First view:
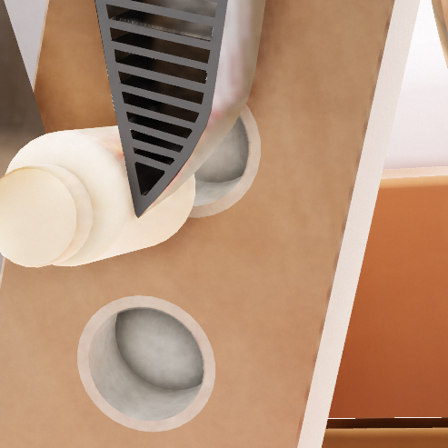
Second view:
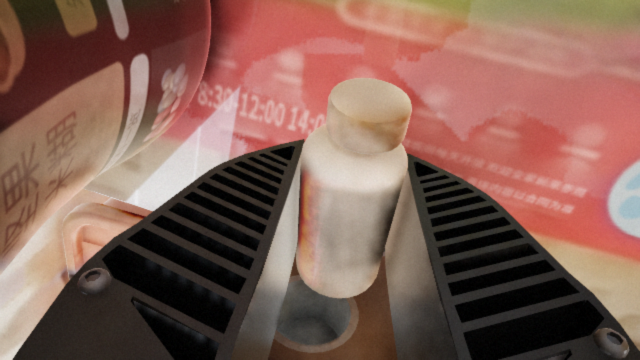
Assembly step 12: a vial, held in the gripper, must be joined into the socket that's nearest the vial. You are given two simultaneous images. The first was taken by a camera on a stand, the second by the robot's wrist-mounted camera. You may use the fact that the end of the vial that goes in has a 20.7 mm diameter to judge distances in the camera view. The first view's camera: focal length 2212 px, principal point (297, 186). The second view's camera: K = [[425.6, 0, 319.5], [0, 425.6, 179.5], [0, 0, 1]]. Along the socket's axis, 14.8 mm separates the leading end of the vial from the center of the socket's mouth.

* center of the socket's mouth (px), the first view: (188, 145)
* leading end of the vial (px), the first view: (139, 185)
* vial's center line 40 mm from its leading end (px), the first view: (55, 202)
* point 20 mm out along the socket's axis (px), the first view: (156, 174)
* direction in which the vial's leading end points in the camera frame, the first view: [0.25, -0.06, 0.97]
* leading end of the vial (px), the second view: (336, 265)
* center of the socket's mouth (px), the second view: (310, 309)
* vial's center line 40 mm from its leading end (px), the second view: (358, 139)
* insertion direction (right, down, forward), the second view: [-0.10, 0.84, 0.53]
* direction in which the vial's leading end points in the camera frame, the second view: [-0.07, 0.73, 0.68]
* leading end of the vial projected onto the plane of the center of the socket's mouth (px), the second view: (330, 305)
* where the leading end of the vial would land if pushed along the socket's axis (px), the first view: (164, 163)
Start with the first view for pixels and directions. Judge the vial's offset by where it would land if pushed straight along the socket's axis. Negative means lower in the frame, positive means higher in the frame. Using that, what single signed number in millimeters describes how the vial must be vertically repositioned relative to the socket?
+3.6 mm
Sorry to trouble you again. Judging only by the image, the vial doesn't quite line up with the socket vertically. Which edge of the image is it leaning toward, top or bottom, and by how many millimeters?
Bottom, 3.6 mm
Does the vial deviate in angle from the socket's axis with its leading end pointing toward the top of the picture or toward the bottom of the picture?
down
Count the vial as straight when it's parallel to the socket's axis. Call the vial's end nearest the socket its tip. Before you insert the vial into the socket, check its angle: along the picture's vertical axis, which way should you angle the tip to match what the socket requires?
Up
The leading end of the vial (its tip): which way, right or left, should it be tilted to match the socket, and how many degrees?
Left, 2°
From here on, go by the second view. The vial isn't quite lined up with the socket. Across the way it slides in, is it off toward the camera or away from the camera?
away
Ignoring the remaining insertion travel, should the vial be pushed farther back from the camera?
No.
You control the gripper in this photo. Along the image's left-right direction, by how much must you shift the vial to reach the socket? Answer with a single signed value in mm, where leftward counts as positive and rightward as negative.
+5.0 mm
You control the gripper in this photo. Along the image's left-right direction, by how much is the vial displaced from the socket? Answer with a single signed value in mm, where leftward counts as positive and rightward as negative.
-5.0 mm
